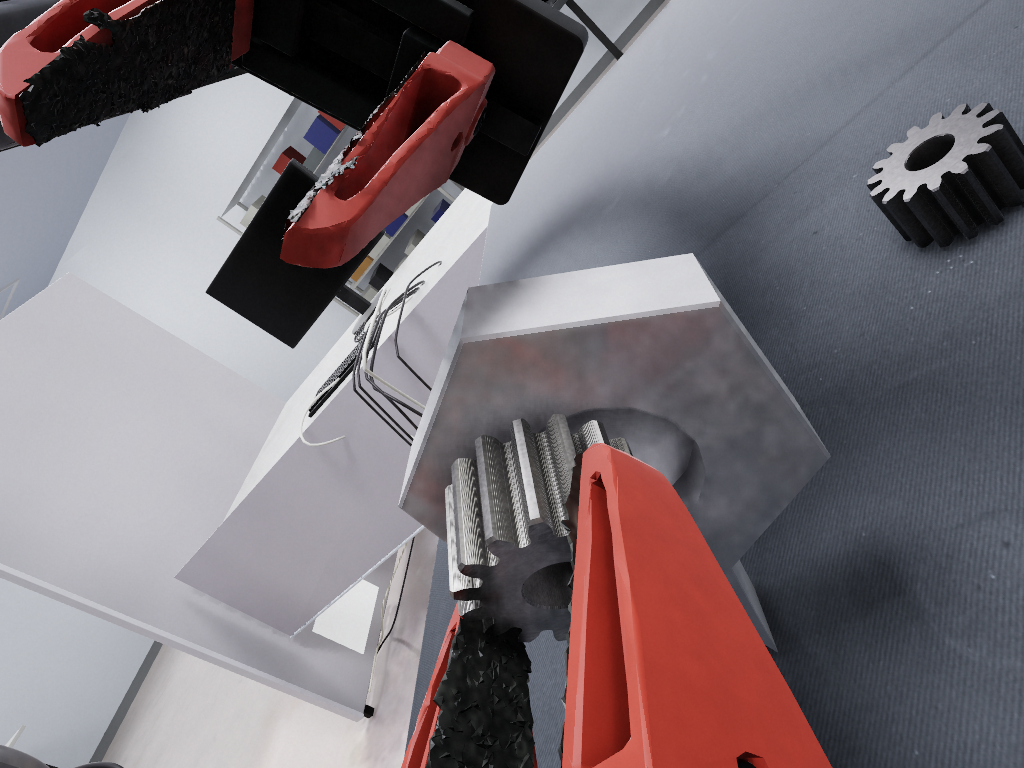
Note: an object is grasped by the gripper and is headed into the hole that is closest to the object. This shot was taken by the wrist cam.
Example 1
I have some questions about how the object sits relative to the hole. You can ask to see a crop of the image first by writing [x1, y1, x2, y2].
[210, 188, 790, 768]
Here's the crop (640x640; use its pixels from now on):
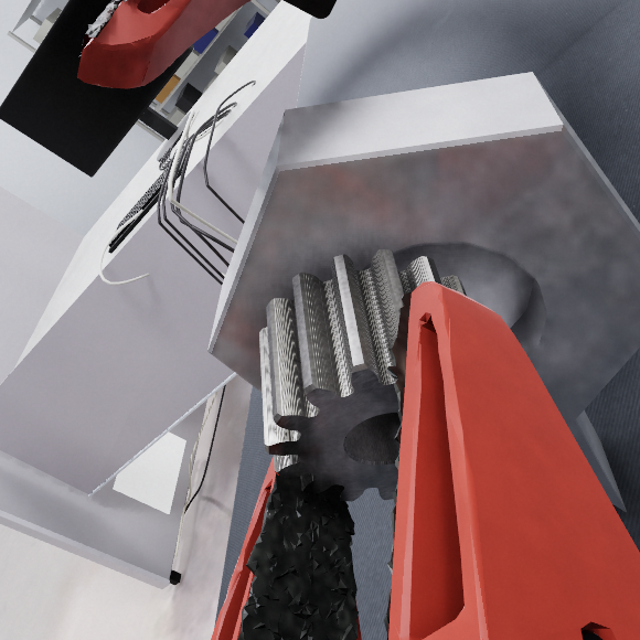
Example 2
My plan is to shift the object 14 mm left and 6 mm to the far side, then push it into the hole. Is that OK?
No. That move goes the wrong way. Swing the object's back end 6.9° left and 5.8° to the near side, pivoting on its leading end. Move the object 14 mm right and 6 mm to the far side. Then slide it straight in.
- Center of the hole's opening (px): (437, 326)
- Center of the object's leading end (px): (365, 326)
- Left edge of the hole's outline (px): (331, 336)
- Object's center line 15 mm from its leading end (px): (378, 388)
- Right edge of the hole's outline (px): (546, 317)
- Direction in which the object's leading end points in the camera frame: [-0.12, -0.63, 0.77]
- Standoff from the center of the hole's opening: 4 mm
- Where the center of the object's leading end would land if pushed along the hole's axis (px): (365, 312)
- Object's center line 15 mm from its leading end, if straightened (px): (367, 384)
